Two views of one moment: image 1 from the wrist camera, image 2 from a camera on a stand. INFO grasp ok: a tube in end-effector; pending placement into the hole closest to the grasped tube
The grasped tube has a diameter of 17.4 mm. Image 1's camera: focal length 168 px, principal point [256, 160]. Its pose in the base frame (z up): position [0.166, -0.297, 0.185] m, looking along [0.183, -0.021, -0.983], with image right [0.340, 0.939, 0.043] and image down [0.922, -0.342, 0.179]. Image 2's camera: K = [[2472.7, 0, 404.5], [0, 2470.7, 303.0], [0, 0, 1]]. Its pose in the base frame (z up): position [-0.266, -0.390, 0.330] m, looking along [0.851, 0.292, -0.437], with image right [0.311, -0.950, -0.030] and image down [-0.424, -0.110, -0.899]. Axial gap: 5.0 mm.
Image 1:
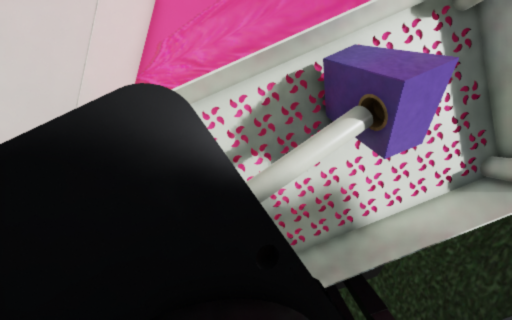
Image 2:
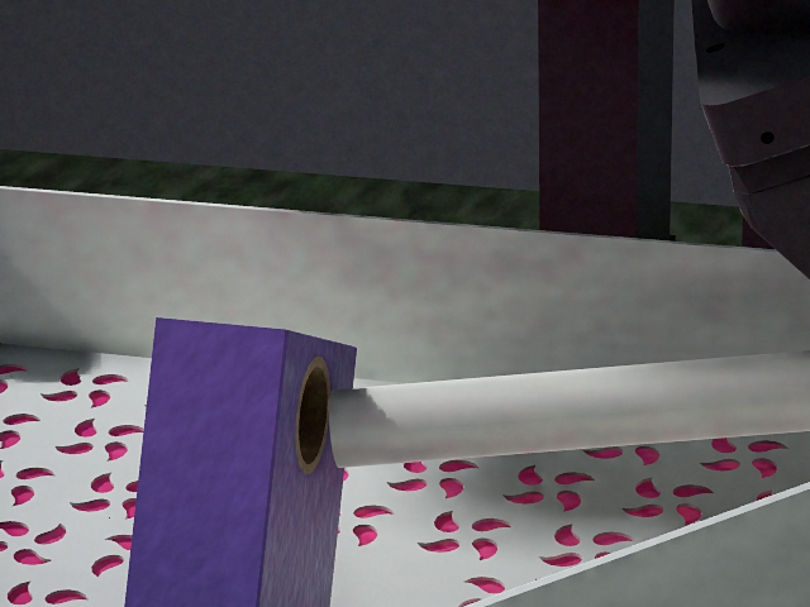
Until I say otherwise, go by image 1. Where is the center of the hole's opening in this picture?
[371, 112]
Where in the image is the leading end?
[362, 116]
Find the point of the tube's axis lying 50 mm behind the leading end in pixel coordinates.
[305, 156]
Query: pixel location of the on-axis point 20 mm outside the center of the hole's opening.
[344, 124]
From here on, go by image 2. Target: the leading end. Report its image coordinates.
[336, 428]
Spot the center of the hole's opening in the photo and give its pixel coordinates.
[313, 415]
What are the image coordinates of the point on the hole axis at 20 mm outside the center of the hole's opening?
[400, 424]
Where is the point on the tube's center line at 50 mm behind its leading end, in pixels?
[559, 410]
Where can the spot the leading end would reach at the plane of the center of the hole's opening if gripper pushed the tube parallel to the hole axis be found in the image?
[314, 426]
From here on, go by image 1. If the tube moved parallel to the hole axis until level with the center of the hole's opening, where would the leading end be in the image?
[368, 113]
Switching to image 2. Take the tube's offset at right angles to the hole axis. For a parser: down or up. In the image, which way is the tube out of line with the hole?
down
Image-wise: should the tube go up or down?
Up
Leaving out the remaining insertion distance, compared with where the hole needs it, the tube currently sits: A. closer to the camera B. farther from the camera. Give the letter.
B
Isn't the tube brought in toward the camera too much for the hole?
No
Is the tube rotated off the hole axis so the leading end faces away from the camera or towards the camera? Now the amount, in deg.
towards, 6°
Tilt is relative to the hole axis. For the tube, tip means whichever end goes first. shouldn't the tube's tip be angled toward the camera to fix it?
no
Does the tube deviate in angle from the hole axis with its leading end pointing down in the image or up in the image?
down
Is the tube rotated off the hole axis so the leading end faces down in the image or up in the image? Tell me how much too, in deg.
down, 10°
